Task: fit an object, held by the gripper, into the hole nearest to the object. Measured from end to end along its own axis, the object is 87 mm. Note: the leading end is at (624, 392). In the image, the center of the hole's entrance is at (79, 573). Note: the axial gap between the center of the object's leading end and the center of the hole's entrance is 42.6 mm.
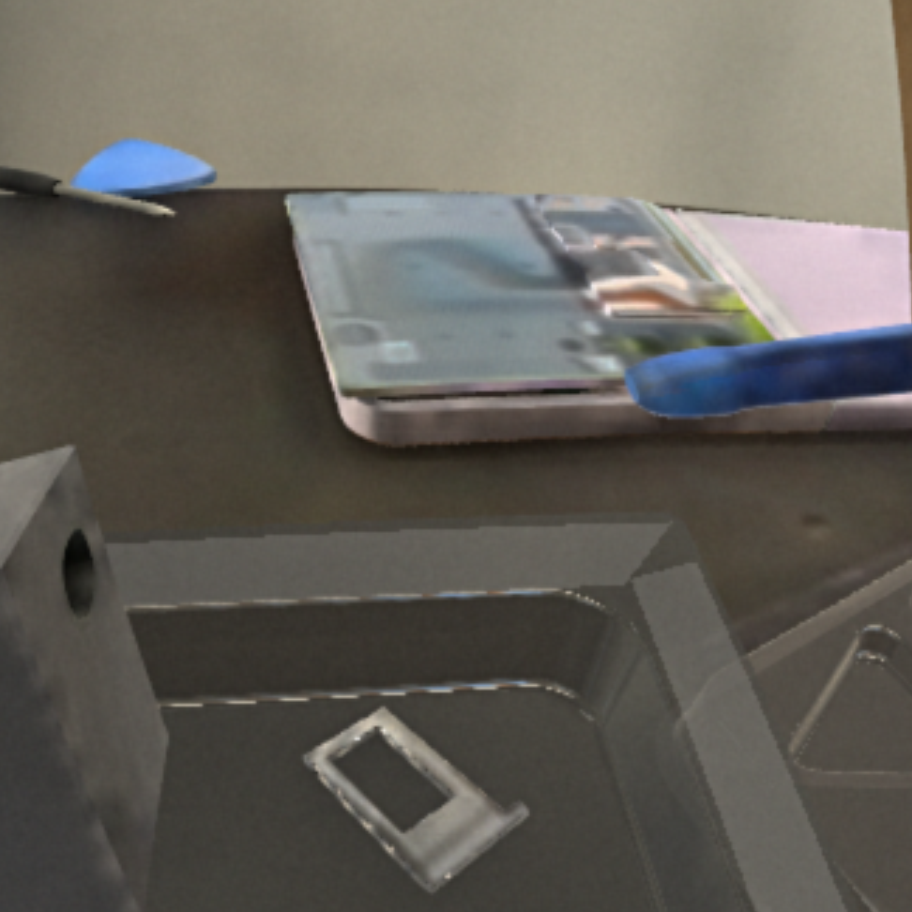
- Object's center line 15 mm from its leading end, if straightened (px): (804, 362)
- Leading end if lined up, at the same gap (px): (638, 453)
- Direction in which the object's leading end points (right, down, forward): [-0.98, 0.19, -0.08]
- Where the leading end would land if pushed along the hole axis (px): (68, 511)
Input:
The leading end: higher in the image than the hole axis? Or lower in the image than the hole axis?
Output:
Higher
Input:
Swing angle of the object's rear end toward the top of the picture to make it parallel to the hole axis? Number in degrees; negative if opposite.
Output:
1
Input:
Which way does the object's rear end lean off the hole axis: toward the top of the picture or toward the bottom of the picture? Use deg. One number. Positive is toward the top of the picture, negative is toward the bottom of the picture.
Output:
-1
